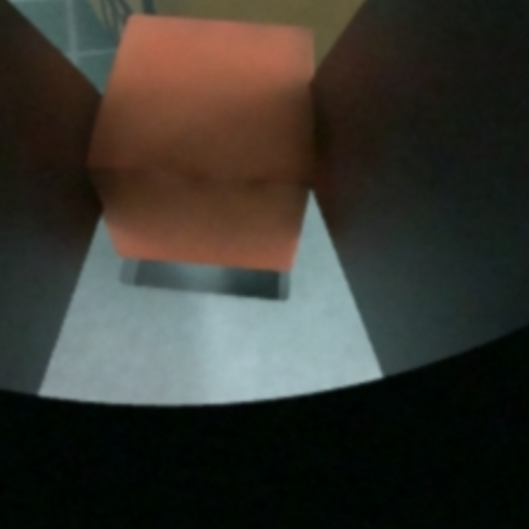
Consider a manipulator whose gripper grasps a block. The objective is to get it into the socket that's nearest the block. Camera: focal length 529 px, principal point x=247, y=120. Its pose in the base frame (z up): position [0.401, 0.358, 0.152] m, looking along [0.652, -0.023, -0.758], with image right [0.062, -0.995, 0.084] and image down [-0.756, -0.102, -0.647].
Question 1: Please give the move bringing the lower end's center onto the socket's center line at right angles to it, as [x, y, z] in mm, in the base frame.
[0.2, -0.3, 0.0]
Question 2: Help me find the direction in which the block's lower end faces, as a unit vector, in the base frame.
[0.06, -0.05, -1.00]
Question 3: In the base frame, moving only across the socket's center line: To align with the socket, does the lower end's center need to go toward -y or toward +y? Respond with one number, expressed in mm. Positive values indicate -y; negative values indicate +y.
0.3
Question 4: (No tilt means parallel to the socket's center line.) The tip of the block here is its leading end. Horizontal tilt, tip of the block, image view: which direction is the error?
Right
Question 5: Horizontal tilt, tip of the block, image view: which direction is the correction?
Left
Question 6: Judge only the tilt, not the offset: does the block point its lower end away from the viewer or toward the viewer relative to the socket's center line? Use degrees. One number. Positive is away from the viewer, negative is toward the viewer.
3
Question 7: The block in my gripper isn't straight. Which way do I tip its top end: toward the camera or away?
Away from the camera.
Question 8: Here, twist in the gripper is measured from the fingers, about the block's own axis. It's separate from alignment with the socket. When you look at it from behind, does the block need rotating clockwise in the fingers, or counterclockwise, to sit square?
counterclockwise
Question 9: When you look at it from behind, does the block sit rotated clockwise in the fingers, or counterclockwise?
clockwise
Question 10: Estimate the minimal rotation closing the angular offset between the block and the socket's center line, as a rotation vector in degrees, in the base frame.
[3, 4, 0]
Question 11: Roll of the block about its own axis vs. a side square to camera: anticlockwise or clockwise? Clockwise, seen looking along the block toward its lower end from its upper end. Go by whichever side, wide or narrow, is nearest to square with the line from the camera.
clockwise
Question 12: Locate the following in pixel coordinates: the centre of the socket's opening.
x=213, y=217
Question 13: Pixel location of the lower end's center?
x=214, y=189
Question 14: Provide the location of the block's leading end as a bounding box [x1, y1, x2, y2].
[115, 120, 296, 273]
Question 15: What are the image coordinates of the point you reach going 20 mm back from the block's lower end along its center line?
x=211, y=137
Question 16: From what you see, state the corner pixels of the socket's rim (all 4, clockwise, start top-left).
x=150, y=148, x=292, y=163, x=289, y=302, x=117, y=283
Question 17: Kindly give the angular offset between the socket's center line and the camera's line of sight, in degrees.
30
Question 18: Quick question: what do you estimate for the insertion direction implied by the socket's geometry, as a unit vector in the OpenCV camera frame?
[-0.08, 0.65, 0.76]
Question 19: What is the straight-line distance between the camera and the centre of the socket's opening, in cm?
12.9 cm
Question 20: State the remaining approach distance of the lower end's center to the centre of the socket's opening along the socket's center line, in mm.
12.6 mm
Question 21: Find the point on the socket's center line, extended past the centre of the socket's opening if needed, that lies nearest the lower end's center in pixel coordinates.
x=215, y=189
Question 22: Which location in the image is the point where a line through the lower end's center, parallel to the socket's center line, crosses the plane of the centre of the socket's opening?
x=212, y=218
